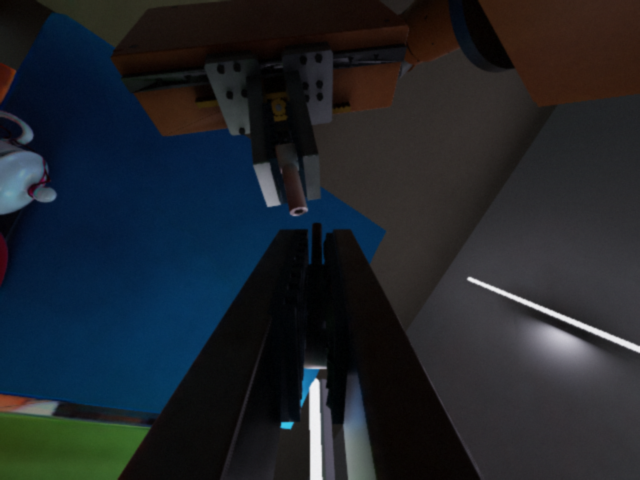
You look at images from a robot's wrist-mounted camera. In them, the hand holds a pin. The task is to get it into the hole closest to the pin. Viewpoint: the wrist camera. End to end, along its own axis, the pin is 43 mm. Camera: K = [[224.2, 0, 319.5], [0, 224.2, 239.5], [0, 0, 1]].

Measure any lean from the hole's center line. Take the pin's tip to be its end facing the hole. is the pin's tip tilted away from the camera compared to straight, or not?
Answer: yes
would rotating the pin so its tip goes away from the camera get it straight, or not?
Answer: no
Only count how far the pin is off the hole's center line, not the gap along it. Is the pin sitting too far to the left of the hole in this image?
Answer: No
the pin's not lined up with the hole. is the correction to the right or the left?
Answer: to the left
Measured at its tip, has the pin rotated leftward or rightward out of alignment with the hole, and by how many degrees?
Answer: Rightward, 10.7°
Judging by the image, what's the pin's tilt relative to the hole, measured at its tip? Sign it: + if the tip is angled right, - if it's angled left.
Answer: 10.7°
